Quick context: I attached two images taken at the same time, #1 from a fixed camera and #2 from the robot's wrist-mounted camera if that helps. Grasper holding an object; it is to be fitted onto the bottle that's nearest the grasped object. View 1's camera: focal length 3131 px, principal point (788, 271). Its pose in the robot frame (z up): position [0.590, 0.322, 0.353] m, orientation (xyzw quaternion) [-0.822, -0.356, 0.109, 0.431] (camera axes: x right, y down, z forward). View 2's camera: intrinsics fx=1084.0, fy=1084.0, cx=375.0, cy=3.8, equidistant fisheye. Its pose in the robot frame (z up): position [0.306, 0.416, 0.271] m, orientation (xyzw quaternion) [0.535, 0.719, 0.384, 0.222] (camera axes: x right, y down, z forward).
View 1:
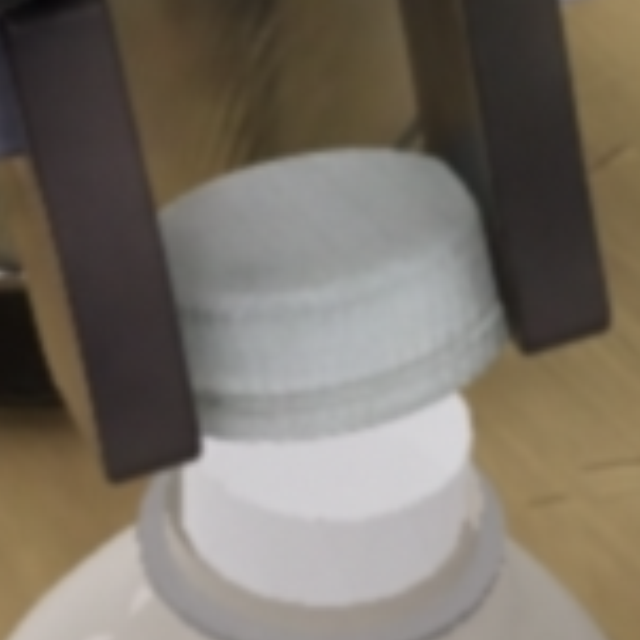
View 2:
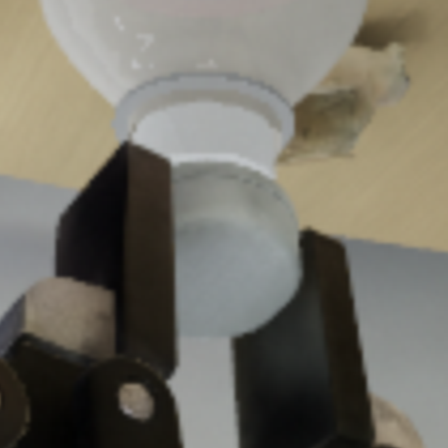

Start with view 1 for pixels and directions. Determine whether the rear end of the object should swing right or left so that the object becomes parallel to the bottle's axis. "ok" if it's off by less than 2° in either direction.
Right
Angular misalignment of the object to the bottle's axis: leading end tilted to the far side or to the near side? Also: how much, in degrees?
Near side, 13°
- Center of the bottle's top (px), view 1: (328, 423)
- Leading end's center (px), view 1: (330, 353)
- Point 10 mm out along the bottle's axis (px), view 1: (333, 323)
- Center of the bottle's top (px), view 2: (204, 188)
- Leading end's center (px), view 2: (204, 228)
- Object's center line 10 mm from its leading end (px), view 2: (208, 277)
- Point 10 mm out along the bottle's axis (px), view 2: (205, 246)
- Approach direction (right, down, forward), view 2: [-0.09, -0.79, 0.61]
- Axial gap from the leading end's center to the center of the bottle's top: 7.0 mm
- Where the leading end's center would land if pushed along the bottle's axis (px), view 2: (204, 187)
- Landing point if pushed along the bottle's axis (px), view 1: (327, 422)
